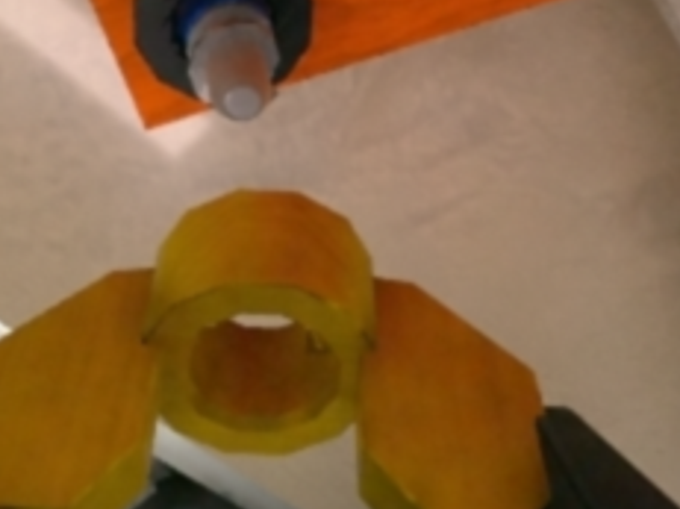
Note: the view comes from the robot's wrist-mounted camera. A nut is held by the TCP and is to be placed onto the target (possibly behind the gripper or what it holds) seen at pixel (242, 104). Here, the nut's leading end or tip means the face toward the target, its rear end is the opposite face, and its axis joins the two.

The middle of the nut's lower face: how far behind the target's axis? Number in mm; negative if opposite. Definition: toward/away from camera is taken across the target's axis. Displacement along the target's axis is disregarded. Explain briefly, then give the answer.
Leading end at [264, 272], target at [242, 104]
Gap along the axis ≈ 24.9 mm
Pushed straight on, it lands at [240, 148]
Its miss has a component of 42.7 px away from the viewer
Scale that way ≈ 6.9 px/mm
Offset = 42.7 / 6.9 = 6.2 mm
Answer: 6.2
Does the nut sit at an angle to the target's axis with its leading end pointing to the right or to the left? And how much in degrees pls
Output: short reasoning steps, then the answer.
Leading end at [264, 272]
20 mm back along its center line: [255, 428]
If it were straight, that would be at [292, 417]
The difference has a component of 38.1 px to the left
At about 11.56 px/mm, that's 38.1 / 11.56 = 3.3 mm
Its rear end leans asin(3.3 / 20) = 9° that way, so its leading end points to the right
Answer: 9 degrees right
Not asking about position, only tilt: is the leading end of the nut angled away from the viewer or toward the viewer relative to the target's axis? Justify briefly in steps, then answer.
If it were straight, the nut would be seen about 39° from end-on
It's seen about 42° from end-on
Its rear end leans 42 - 39 = 3° away from the viewer, so its leading end points toward the viewer
Answer: Toward
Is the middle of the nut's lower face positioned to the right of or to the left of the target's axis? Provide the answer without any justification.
Left
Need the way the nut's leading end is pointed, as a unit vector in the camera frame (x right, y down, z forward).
[0.00, -0.48, 0.88]
